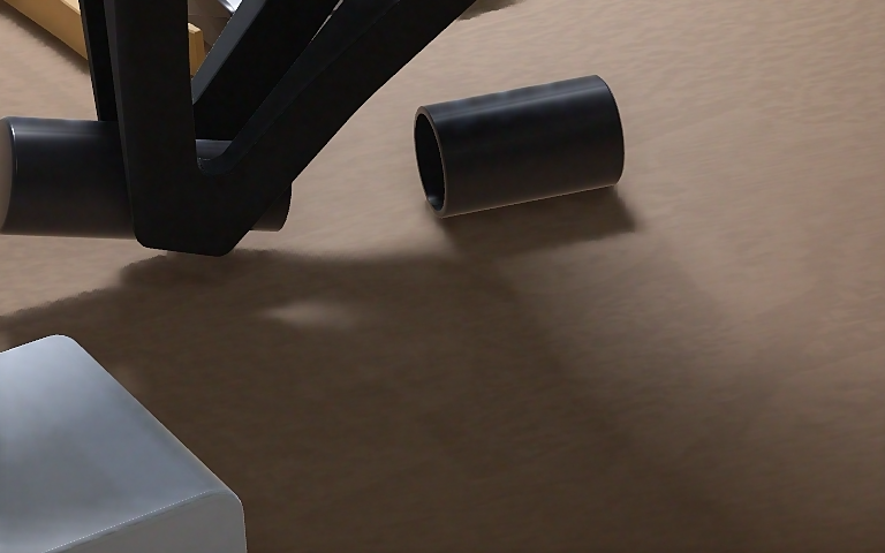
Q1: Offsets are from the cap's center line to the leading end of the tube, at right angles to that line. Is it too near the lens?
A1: Yes

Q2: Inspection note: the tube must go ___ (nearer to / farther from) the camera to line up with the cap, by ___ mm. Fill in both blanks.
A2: Farther from, 3 mm

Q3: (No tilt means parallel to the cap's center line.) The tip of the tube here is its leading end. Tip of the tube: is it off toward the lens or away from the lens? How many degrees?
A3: Away from the lens, 8°

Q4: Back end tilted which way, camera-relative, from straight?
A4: Toward the camera.

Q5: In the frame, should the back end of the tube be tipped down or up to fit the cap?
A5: down

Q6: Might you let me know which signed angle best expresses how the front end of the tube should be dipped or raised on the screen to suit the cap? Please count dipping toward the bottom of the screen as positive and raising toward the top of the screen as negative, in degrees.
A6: -12°

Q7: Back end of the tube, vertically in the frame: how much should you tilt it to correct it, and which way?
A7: 12°, down
